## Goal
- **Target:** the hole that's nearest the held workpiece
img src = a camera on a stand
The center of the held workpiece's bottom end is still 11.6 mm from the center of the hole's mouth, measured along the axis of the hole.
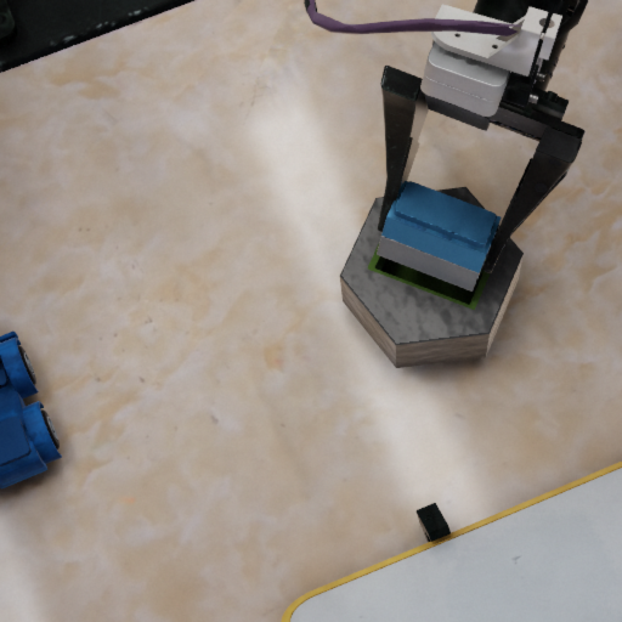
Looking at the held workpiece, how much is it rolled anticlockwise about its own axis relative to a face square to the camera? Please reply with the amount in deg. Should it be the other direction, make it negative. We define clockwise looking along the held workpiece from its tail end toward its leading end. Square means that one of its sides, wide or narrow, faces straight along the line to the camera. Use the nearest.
-4
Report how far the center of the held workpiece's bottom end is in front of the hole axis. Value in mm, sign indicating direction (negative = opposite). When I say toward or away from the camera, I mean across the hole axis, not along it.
-1.6
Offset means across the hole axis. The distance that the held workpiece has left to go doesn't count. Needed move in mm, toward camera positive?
1.6 mm
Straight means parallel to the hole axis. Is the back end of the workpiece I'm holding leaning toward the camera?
No.
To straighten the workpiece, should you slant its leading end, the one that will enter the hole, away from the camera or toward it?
away
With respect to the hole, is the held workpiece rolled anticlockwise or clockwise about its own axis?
Anticlockwise
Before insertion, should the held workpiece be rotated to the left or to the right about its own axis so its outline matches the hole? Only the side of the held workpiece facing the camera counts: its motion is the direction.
Left
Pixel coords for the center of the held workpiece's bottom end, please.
(432, 254)
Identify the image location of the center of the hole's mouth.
(431, 264)
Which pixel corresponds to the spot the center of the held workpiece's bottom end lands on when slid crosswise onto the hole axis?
(431, 257)
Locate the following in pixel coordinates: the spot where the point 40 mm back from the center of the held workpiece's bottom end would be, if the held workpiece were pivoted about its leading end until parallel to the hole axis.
(433, 229)
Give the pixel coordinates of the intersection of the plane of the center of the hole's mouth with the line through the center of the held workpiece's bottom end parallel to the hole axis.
(431, 261)
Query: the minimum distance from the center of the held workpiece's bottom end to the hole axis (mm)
1.6 mm
